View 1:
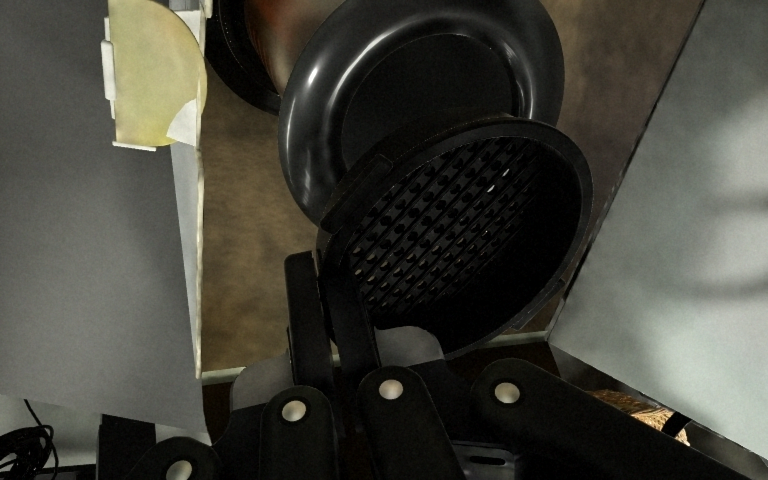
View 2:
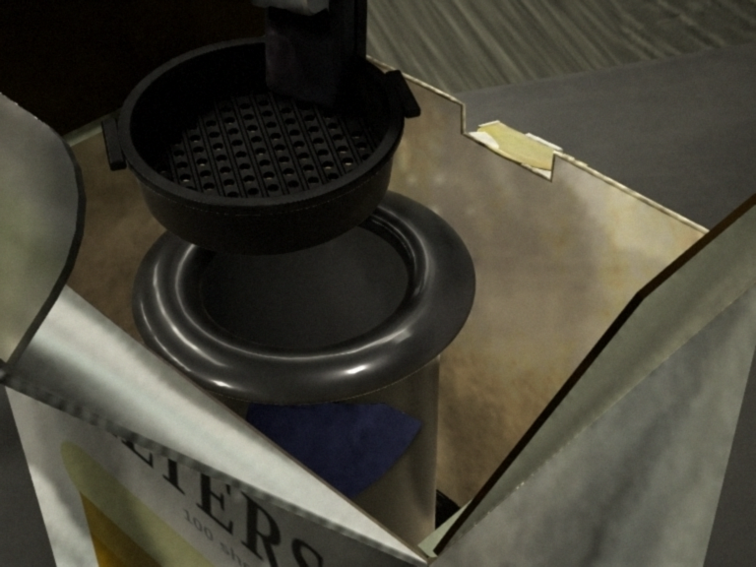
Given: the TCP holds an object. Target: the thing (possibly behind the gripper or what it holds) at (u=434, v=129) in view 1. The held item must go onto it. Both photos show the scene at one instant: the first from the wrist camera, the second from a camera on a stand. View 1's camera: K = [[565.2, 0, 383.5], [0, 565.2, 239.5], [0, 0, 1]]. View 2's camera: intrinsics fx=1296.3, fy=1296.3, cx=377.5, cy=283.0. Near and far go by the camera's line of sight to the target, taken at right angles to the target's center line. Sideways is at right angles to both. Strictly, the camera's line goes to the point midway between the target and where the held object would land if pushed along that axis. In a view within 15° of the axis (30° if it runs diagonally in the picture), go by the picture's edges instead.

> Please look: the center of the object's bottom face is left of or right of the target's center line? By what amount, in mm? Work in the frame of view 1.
15.8 mm left
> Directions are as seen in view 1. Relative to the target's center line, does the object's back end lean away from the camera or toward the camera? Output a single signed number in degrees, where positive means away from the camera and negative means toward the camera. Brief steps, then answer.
Leading end at (433, 223)
10 mm back along its center line: (450, 245)
If it were straight, that would be at (450, 245)
The difference has a component of 0.4 px away from the camera
At about 2.92 px/mm, that's 0.4 / 2.92 = 0.1 mm
Its back end leans asin(0.1 / 10) = 1° that way, so its leading end points toward the camera
So: 1
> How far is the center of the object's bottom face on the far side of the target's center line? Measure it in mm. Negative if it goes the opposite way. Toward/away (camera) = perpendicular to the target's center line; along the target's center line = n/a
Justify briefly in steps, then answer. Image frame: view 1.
View 1: leading end at (433, 223), target at (434, 129)
View 2: leading end at (265, 172), target at (309, 269)
Let g be the gap along the axis, d the offset away from view 1's camera, and s the offset to the right in view 1
s ≈ -15.8 mm
In view 1 it looks 16.7 mm out along the axis: 0.58 g + 0.81 d + 0.07 s = 16.7
In view 2 it looks 24.0 mm out along the axis: 0.77 g - 0.64 s = 24.0
Solving: g = 18.0 mm, d = 9.1 mm
So: 9.1
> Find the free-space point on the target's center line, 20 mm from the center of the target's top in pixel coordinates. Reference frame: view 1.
(468, 164)
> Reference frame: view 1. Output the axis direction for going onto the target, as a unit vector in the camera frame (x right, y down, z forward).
[-0.34, -0.56, 0.75]
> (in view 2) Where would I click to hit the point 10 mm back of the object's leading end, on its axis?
(261, 137)
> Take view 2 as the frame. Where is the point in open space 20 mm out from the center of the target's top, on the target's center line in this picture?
(305, 202)
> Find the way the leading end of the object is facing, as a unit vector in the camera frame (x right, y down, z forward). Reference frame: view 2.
[0.03, 0.76, 0.65]
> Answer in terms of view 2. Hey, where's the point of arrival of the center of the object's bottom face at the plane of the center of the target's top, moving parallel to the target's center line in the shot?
(270, 231)
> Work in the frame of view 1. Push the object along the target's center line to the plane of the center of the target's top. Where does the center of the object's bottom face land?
(407, 187)
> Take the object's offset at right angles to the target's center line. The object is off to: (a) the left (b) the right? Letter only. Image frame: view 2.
a
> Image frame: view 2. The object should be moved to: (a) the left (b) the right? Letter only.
b
